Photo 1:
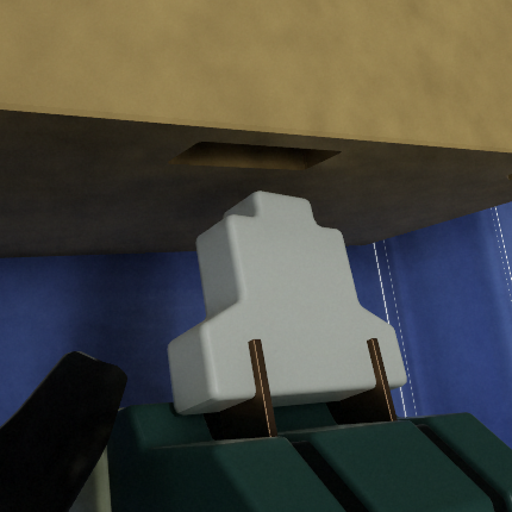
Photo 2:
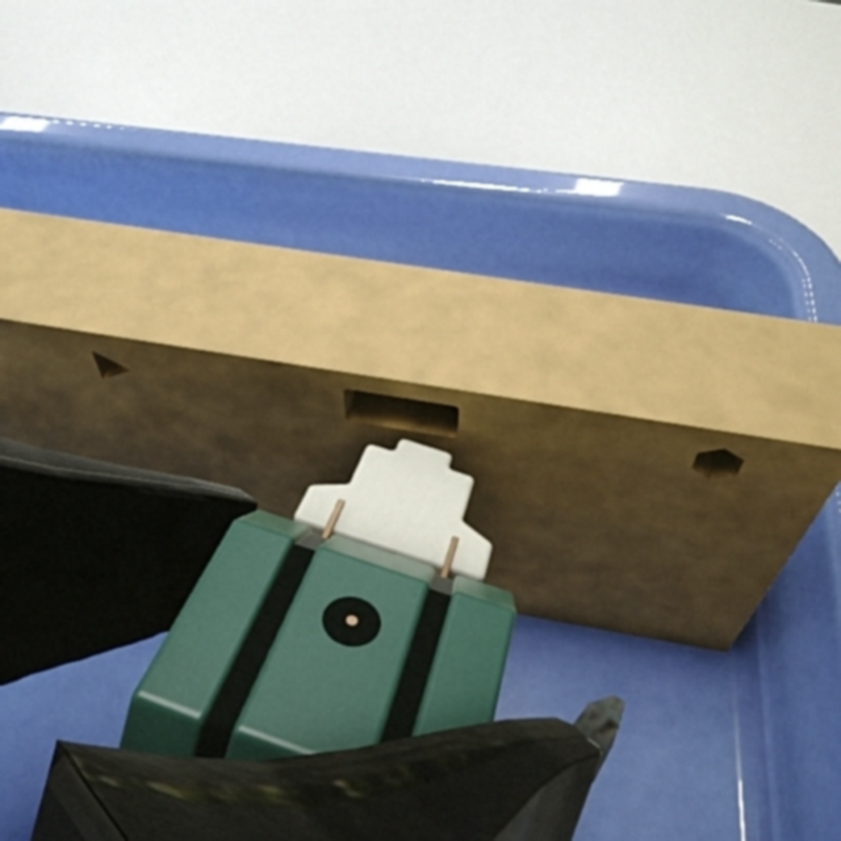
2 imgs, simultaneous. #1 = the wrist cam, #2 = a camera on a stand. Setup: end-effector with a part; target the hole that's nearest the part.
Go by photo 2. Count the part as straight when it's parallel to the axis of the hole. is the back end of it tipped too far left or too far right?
left
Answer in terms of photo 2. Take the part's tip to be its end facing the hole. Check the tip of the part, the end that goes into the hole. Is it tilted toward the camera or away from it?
Away from it
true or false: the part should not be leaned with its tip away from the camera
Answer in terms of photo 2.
true
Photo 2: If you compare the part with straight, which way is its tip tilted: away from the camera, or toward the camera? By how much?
Away from the camera, 11 degrees
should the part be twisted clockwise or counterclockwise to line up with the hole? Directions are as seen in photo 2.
counterclockwise
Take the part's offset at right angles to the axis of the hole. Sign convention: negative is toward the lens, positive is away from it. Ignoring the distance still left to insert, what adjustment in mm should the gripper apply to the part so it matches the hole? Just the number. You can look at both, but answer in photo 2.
-6.1
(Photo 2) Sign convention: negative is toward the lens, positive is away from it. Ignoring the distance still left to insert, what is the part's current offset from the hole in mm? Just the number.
6.1
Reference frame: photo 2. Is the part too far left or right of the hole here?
right
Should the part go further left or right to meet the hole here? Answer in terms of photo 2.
left
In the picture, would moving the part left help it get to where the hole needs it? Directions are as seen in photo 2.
Yes
